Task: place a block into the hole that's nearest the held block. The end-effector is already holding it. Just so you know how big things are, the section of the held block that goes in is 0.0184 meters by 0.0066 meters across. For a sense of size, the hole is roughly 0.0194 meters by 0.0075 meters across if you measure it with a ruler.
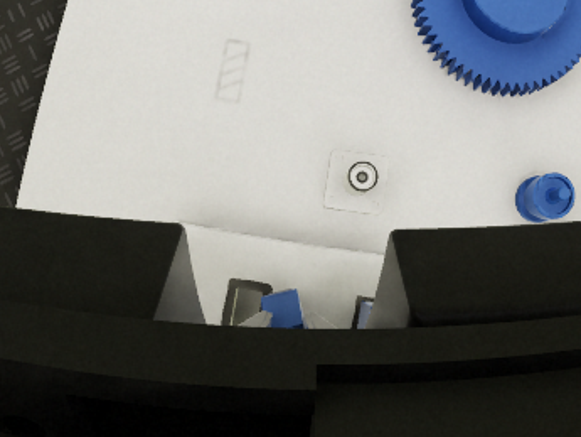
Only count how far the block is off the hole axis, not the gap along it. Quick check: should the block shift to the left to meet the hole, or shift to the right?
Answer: It should shift to the left.
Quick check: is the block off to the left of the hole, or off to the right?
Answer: It's off to the right.
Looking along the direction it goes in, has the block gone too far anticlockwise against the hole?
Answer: Yes
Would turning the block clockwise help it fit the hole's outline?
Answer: Yes.
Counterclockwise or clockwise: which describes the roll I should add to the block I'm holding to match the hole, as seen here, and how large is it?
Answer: Clockwise, 23°.
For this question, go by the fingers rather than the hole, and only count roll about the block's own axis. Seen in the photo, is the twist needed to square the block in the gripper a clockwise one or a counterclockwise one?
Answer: It's a clockwise twist.
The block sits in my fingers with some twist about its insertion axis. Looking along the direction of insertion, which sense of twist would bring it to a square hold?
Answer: Clockwise
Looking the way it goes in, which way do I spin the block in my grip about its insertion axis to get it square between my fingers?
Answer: Clockwise
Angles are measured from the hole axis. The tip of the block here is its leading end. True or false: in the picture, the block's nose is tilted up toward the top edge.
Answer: True
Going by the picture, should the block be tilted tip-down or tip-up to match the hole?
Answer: tip-down
